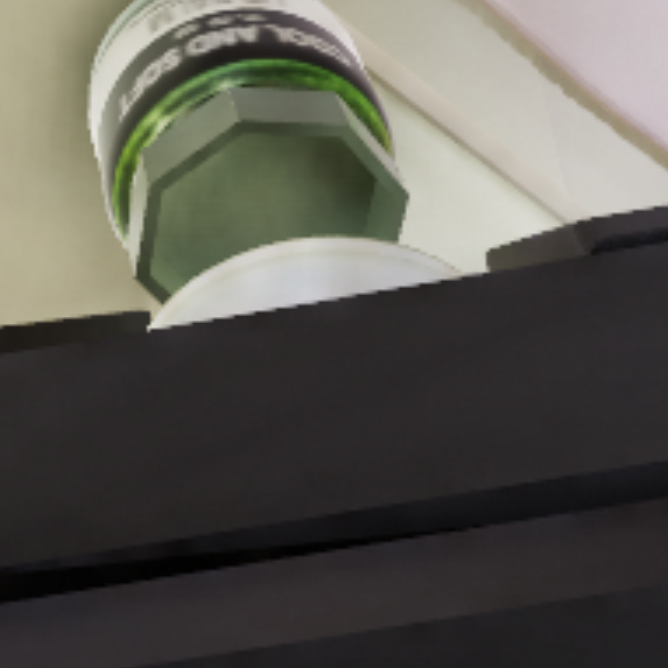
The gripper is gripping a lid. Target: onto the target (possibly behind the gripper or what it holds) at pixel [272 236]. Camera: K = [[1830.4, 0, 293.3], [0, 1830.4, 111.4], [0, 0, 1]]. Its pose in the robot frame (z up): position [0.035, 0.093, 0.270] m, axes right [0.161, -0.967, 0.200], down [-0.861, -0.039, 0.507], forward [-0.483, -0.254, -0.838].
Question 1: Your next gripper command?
Swing the lid's rear end 10 deg to the right and 5 deg toward the viewer, pivoting on its leading end. Then push it straight on.
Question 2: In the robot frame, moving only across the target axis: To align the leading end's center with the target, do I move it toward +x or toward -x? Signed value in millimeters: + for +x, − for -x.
-0.4
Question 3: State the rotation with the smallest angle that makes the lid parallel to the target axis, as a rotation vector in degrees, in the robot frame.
[7, 9, 0]
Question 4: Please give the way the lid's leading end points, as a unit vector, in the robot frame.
[0.15, -0.11, -0.98]
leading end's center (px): [323, 374]
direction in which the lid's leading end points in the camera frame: [-0.06, -0.62, 0.78]
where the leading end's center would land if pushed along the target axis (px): [275, 233]
